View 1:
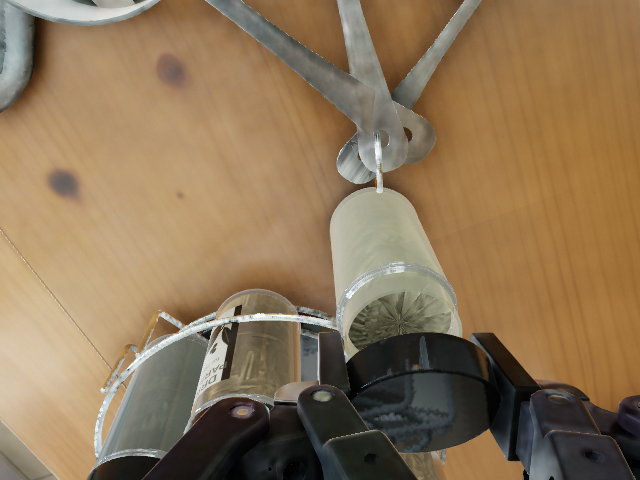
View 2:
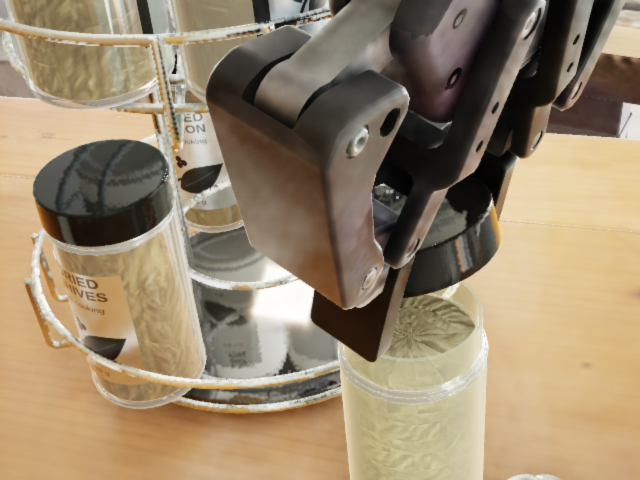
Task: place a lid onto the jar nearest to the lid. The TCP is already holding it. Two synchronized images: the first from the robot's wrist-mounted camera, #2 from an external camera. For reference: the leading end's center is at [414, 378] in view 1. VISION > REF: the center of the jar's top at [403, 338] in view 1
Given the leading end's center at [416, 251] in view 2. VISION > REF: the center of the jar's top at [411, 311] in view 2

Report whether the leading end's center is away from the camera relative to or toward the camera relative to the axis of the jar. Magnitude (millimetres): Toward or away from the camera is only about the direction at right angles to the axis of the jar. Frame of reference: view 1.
toward, 2.2 mm

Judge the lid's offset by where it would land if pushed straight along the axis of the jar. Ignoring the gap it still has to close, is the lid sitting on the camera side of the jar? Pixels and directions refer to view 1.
Yes

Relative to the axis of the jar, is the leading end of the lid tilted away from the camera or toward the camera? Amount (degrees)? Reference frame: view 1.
toward, 14°

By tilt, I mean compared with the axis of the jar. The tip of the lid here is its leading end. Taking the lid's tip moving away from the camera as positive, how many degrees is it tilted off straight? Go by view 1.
-14°

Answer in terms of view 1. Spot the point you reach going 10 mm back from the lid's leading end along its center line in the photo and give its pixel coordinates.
[419, 409]

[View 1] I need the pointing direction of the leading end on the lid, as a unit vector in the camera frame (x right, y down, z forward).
[-0.01, -0.66, 0.75]

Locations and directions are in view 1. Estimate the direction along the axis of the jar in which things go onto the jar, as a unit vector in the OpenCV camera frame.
[-0.02, -0.45, 0.89]

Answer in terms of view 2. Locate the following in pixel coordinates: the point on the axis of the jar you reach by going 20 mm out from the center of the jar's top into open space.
[409, 255]

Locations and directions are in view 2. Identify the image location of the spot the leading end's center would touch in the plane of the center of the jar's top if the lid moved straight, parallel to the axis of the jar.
[418, 313]

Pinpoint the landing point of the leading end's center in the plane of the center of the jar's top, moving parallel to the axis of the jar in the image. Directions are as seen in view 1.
[402, 333]

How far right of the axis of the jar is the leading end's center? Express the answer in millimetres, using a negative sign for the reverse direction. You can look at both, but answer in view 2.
+2.1

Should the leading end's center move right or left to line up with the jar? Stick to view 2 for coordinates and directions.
left
